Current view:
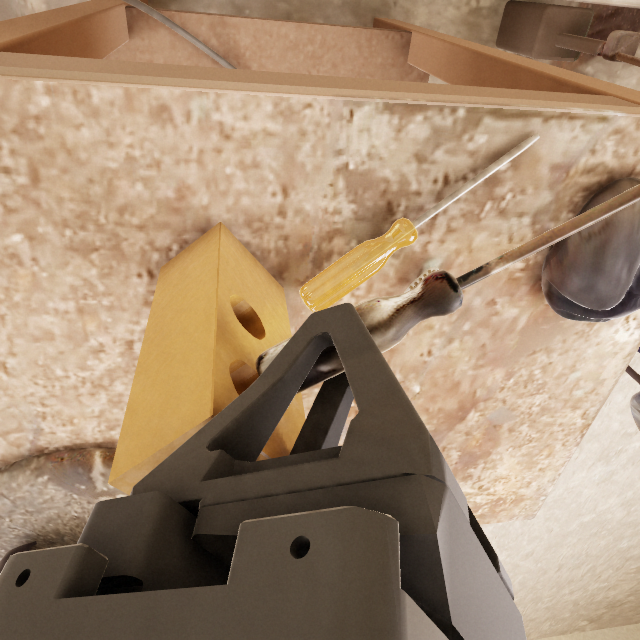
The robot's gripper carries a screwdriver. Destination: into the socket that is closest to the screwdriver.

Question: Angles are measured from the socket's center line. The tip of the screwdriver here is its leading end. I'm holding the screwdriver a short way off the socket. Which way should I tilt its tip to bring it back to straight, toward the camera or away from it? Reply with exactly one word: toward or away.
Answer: away
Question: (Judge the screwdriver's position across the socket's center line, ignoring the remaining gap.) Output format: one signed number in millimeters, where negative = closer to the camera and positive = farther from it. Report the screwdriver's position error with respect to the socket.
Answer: 6
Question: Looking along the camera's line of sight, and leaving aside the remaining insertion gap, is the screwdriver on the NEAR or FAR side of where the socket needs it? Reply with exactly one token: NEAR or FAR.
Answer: FAR
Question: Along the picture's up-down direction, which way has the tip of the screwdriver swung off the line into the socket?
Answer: Upward
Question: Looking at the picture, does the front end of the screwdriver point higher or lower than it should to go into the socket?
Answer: higher
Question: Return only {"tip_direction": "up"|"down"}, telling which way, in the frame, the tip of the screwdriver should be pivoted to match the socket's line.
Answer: {"tip_direction": "down"}
